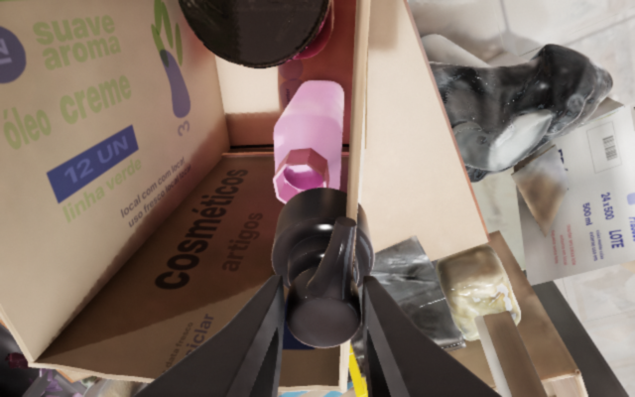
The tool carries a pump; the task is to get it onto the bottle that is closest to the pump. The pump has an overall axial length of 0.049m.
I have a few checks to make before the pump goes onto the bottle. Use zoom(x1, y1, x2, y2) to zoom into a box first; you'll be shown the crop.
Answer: zoom(130, 27, 500, 397)
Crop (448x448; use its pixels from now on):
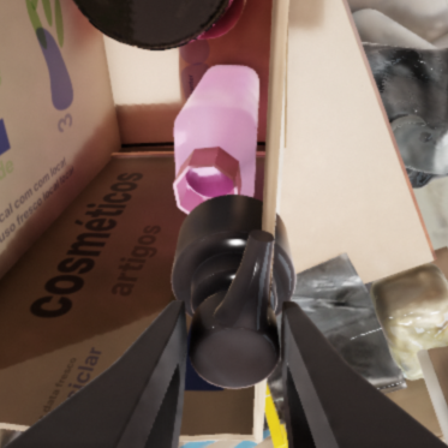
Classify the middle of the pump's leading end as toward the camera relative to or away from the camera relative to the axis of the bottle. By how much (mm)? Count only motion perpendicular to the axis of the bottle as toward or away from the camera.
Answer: 14 mm toward
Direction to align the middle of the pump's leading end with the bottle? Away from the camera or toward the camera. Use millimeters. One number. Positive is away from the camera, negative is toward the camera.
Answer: 14
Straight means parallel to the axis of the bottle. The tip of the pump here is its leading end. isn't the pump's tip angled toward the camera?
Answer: no
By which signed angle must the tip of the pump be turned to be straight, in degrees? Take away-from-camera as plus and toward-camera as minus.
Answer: -2°
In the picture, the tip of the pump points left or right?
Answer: left
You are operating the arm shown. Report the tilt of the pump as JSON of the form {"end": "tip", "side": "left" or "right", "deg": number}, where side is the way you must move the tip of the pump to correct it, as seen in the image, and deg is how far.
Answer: {"end": "tip", "side": "right", "deg": 4}
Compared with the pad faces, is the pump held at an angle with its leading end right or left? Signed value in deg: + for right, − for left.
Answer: -1
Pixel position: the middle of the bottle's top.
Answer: (205, 193)
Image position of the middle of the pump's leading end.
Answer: (233, 243)
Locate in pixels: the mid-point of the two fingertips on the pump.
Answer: (233, 320)
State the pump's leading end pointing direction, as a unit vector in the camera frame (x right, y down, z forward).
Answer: [0.00, -0.47, 0.88]
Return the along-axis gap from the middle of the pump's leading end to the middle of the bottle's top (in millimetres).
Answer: 54
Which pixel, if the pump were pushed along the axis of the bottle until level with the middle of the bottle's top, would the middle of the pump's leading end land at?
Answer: (242, 172)
